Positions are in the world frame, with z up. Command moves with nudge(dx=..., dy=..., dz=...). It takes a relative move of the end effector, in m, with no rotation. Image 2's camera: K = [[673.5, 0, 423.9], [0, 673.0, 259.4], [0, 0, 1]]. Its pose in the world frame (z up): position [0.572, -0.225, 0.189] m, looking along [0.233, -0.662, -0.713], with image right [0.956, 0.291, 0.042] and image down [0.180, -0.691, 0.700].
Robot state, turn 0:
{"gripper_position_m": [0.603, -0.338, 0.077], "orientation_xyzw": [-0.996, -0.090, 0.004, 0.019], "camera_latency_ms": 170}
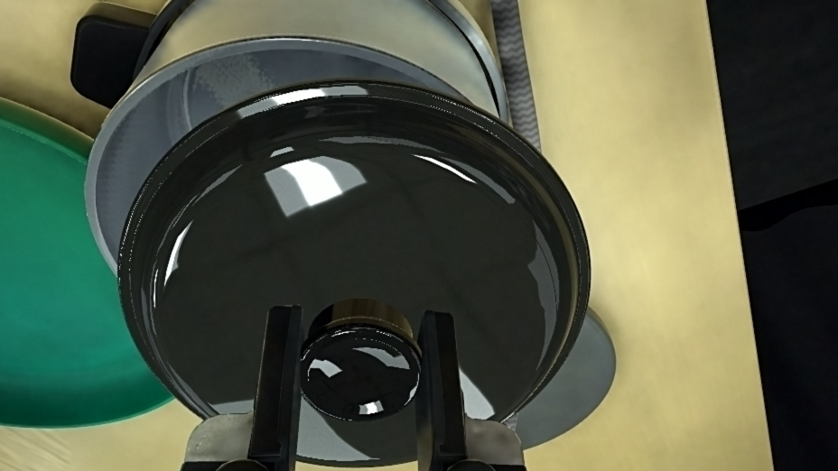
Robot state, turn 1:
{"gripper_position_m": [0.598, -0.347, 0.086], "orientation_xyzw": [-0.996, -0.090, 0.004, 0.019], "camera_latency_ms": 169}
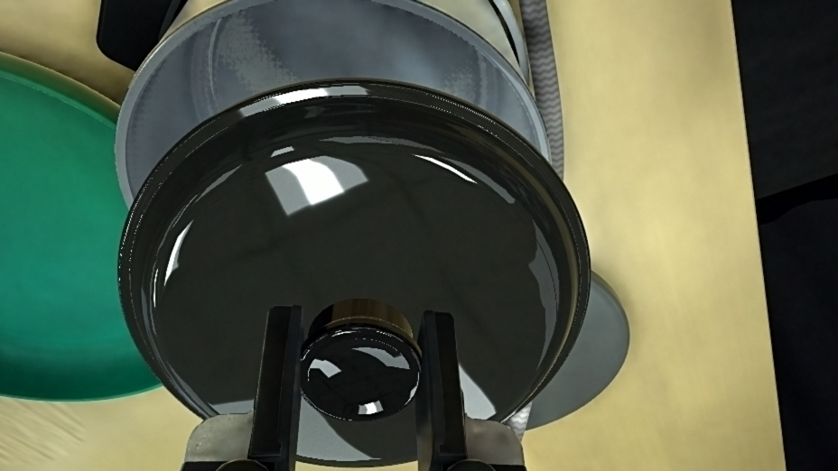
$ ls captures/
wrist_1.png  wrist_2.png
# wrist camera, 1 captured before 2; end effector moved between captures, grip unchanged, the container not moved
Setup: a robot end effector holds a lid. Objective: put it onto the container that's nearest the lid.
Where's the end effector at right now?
[0.598, -0.347, 0.086]
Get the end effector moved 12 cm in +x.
nudge(dx=0.120, dy=0.000, dz=0.000)
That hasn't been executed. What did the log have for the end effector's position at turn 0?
[0.603, -0.338, 0.077]
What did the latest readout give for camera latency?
169 ms
